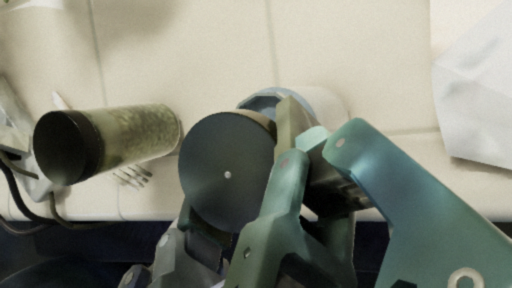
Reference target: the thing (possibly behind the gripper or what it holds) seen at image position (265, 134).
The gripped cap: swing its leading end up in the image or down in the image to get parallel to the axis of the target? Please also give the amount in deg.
2 degrees down

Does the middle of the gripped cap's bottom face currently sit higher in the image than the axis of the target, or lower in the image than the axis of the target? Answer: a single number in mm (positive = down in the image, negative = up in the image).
+9.6

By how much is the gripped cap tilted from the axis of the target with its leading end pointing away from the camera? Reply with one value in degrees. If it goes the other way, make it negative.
-1

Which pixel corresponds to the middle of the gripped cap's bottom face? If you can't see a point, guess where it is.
(243, 167)

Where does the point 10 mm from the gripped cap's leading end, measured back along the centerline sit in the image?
(231, 173)

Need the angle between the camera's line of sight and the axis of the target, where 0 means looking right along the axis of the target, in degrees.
24

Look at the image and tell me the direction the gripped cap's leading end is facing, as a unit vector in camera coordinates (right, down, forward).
[0.42, -0.17, 0.89]

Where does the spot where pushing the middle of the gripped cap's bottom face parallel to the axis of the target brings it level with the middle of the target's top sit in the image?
(272, 154)

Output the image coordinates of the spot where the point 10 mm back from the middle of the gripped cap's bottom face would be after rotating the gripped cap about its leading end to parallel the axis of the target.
(231, 172)
